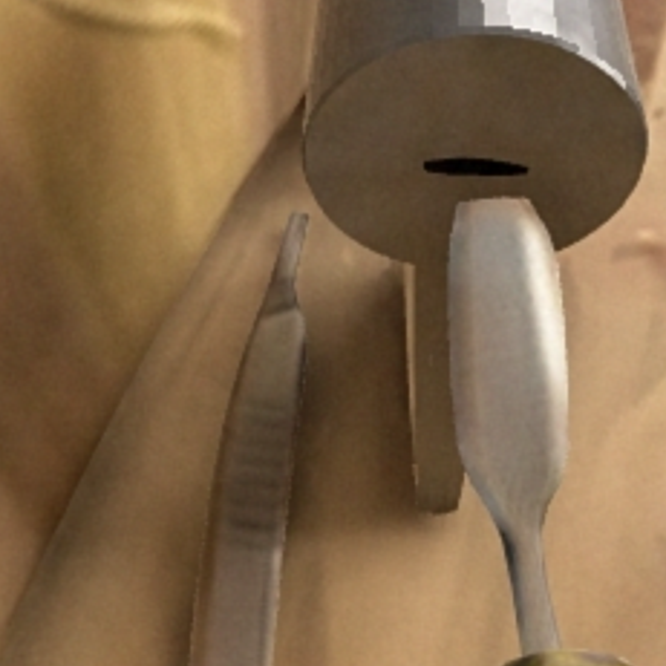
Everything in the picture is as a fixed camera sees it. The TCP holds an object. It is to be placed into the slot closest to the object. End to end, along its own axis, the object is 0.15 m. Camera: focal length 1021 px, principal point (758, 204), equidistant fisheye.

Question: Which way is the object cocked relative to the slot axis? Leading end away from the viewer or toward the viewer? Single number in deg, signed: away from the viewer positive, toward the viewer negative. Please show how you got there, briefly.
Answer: Leading end at (495, 199)
30 mm back along its center line: (545, 576)
If it were straight, that would be at (541, 585)
The difference has a component of 7.7 px toward the viewer
At about 5.42 px/mm, that's 7.7 / 5.42 = 1.4 mm
Its tail end leans asin(1.4 / 30) = 3° that way, so its leading end points away from the viewer
Answer: 3

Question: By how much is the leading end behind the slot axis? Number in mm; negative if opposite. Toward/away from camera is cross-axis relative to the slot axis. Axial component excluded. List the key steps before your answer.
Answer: Leading end at (495, 199), slot at (476, 166)
Gap along the axis ≈ 8.0 mm
Pushed straight in, it lands at (489, 124)
Its miss has a component of 41.5 px toward the viewer
Scale that way ≈ 8.38 px/mm
Offset = 41.5 / 8.38 = 5.0 mm
Answer: -5.0

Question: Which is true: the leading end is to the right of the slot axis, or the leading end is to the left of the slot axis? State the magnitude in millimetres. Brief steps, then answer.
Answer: Leading end at (495, 199), slot at (476, 166)
Gap along the axis ≈ 8.0 mm
Pushed straight in, it lands at (489, 124)
Its miss has a component of 15.5 px to the right
Scale that way ≈ 12.1 px/mm
Offset = 15.5 / 12.1 = 1.3 mm
Answer: Right, 1.3 mm
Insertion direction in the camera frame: [-0.23, -0.76, 0.60]
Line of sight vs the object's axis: 47°
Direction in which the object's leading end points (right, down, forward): [-0.25, -0.73, 0.64]
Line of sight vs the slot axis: 48°
